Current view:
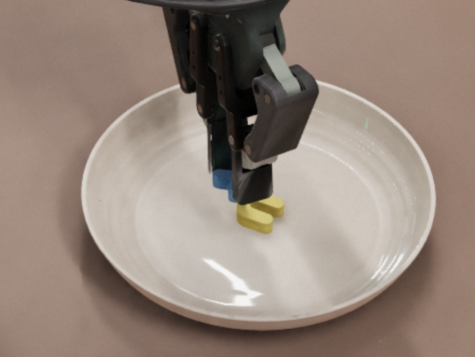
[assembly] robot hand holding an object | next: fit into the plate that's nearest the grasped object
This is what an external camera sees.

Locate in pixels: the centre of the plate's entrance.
(258, 189)
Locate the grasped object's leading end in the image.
(240, 187)
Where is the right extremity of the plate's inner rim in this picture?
(430, 193)
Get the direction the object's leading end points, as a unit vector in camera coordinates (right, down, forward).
[0.05, 0.84, 0.54]
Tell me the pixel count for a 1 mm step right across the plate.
1.8
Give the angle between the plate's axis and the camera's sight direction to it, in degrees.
46°
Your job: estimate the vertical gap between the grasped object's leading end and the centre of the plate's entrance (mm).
7.5 mm
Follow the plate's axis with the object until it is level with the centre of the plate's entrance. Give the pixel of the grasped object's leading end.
(239, 197)
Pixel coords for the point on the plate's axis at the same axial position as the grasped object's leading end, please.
(258, 179)
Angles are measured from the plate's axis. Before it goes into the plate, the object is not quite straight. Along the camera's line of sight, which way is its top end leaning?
Away from the camera
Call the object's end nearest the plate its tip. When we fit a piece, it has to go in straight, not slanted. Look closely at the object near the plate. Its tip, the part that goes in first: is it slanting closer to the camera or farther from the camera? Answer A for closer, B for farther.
A
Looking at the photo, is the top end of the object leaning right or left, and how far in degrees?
Left, 4°
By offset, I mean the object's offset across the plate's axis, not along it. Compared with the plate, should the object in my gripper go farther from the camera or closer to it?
It should go farther from the camera.
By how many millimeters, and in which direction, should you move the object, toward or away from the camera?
6.6 mm away from the camera
